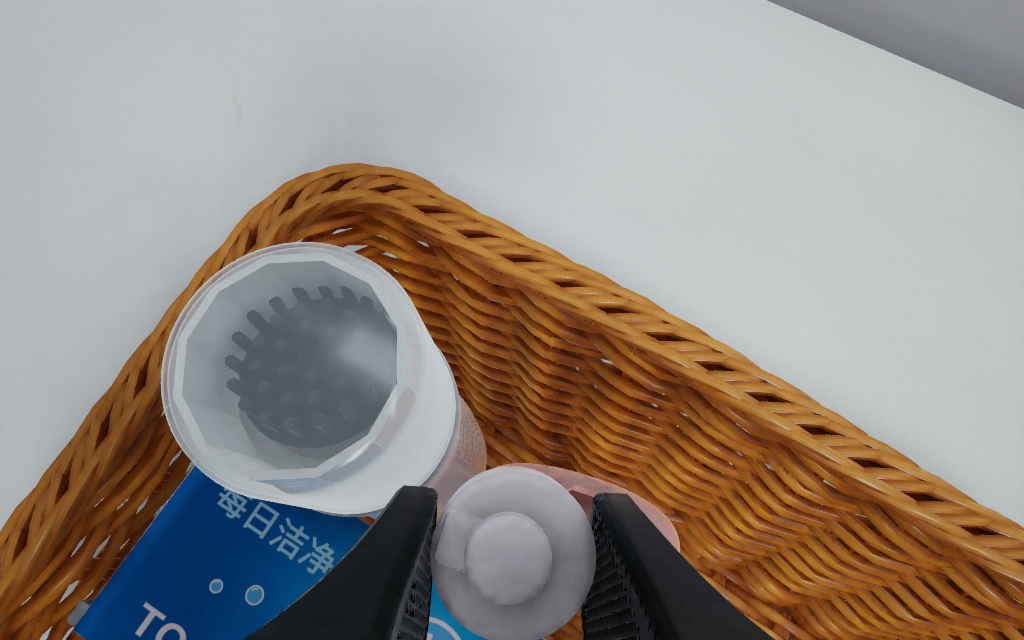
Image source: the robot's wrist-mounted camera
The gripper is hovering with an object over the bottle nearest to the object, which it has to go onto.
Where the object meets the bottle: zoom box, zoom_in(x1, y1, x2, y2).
zoom_in(350, 220, 770, 640)
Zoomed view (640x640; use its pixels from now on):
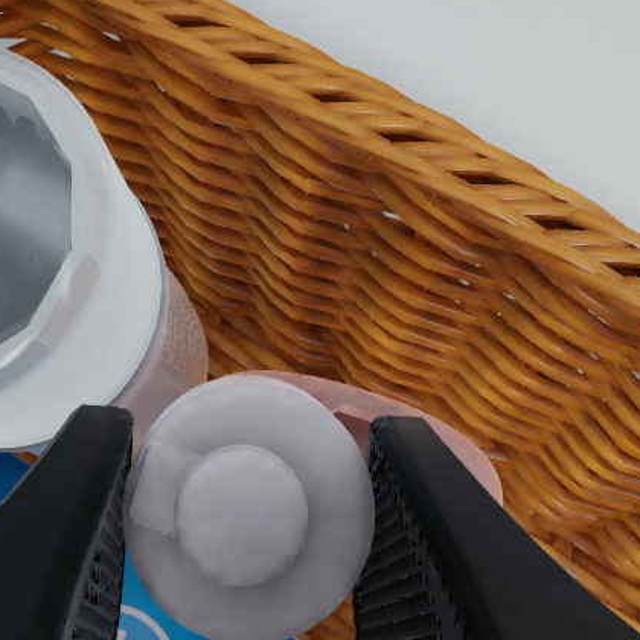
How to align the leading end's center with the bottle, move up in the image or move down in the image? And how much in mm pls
1.6 mm up
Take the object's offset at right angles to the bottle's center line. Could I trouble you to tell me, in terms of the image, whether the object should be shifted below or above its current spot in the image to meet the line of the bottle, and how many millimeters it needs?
Above, 1.6 mm
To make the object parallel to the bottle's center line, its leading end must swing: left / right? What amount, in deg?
3° right
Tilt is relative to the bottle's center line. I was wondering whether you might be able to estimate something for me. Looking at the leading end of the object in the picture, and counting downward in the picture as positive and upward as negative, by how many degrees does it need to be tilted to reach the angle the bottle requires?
+9°
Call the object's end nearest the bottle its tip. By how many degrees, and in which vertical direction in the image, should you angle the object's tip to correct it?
9° down
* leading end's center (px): [245, 489]
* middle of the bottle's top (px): [351, 475]
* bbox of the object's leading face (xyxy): [132, 374, 358, 608]
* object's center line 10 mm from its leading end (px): [248, 505]
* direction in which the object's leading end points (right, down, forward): [-0.03, 0.14, 0.99]
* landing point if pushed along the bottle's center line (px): [248, 488]
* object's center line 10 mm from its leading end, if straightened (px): [243, 489]
